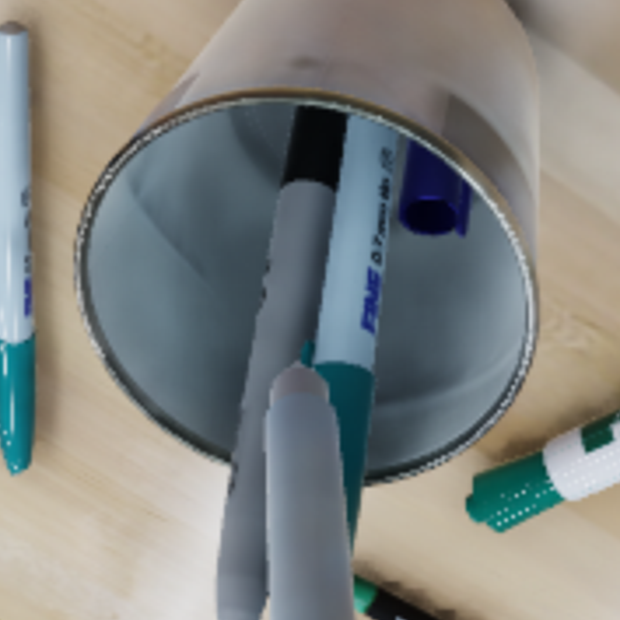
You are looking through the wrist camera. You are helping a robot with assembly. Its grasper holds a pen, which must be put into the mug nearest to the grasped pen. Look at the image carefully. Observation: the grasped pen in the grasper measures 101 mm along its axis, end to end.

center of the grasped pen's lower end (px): [297, 361]
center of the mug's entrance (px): [298, 314]
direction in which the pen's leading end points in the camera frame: [-0.03, -0.52, 0.85]
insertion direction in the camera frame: [0.20, -0.53, 0.82]
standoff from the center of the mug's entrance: 6 mm
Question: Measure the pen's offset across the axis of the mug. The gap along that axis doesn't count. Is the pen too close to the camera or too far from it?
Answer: Too far
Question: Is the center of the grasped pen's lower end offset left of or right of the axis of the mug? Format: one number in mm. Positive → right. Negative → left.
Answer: 2
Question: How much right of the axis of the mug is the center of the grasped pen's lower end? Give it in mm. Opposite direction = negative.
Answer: 2
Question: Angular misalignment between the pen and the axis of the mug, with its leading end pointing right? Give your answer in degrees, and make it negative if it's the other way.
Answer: -12
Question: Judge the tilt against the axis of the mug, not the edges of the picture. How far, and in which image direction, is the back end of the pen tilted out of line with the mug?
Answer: 12° to the right
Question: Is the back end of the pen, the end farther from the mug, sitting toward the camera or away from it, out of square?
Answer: Toward the camera
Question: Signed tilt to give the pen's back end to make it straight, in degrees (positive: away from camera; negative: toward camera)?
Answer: +5°
